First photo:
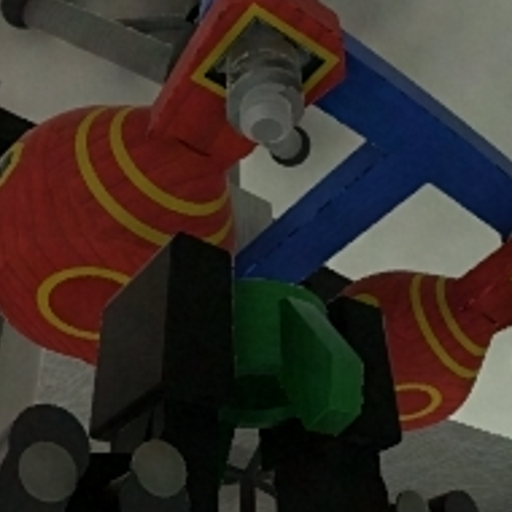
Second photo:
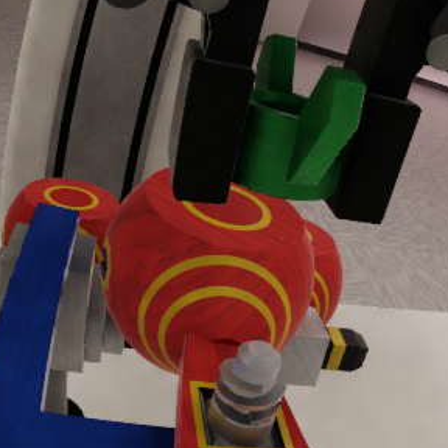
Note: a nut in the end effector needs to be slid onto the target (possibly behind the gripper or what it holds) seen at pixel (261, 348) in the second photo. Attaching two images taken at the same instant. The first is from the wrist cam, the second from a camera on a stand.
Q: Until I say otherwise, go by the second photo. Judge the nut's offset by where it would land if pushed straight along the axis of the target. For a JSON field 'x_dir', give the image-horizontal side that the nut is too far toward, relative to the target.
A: left
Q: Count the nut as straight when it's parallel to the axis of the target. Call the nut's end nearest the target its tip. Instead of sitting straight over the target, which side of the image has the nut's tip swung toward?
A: Right
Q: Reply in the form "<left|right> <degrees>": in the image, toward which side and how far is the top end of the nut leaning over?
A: left 4
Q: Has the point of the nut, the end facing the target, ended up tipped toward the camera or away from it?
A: Toward the camera
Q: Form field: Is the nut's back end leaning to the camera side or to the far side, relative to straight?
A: The back end leans 2° to the far side.
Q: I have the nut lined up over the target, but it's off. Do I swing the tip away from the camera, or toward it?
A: Away from the camera.
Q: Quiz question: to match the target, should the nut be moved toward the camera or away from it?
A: Toward it
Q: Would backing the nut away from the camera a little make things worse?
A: Yes
